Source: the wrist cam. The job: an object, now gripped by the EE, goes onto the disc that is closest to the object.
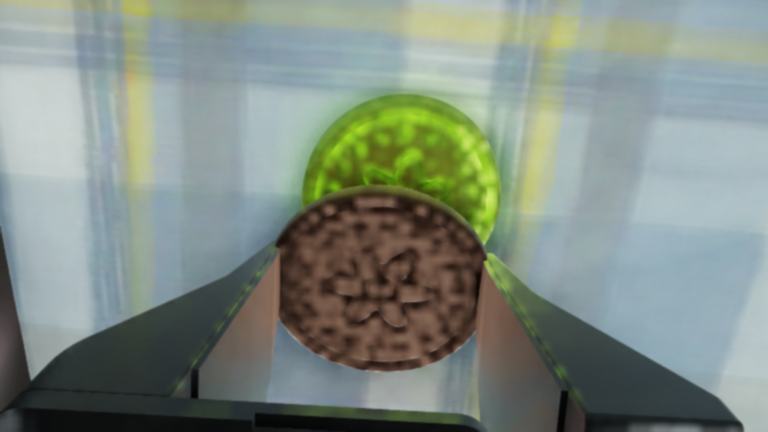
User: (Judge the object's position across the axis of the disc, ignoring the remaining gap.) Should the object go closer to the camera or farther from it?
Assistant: Closer
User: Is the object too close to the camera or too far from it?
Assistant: Too far
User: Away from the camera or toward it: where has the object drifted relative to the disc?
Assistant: Away from it
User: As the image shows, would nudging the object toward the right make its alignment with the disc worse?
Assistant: No
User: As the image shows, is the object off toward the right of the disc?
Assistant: No
